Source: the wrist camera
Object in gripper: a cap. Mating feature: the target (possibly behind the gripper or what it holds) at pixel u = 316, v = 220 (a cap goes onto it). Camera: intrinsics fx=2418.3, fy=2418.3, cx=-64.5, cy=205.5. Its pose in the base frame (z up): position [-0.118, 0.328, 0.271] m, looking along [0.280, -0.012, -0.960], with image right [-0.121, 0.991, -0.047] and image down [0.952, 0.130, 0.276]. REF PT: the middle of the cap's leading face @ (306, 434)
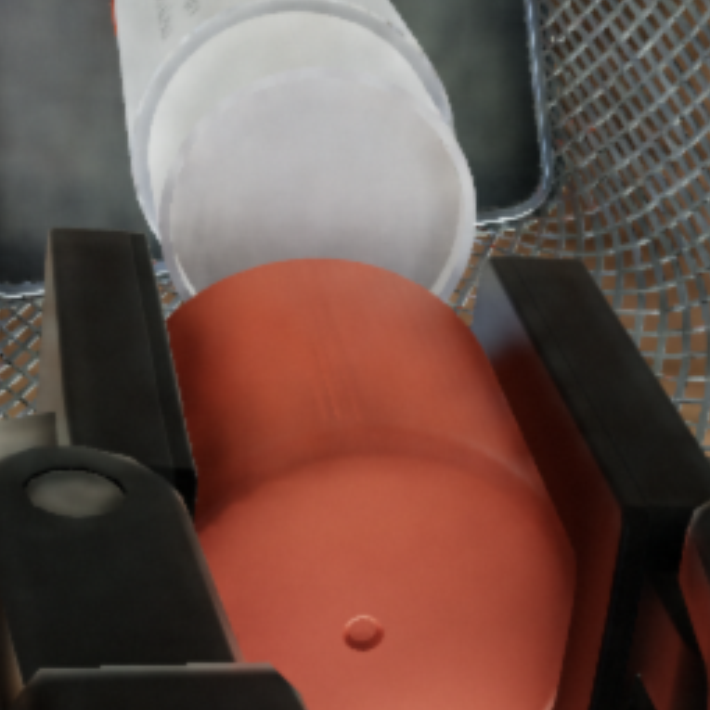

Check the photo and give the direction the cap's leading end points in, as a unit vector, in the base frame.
[-0.09, -0.05, -0.99]
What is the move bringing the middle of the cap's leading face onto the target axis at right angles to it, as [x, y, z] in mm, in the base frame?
[-11.6, 0.2, 0.0]
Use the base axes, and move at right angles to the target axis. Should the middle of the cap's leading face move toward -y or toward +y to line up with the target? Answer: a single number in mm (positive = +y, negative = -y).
0.2
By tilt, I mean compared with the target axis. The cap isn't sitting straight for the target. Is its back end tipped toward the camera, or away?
Away
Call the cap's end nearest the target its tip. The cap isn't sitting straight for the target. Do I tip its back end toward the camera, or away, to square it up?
Toward
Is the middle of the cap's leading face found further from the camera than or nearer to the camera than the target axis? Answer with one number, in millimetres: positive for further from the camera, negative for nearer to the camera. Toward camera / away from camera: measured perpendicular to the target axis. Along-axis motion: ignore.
10.3
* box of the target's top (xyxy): [159, 67, 474, 368]
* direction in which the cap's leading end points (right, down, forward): [0.01, -0.37, 0.93]
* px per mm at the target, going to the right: 13.9
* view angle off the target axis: 17°
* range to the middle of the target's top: 17.9 cm
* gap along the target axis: 13.5 mm
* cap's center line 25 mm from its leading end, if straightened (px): (348, 590)
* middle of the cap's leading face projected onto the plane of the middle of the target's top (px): (288, 368)
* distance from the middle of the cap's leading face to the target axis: 11.6 mm
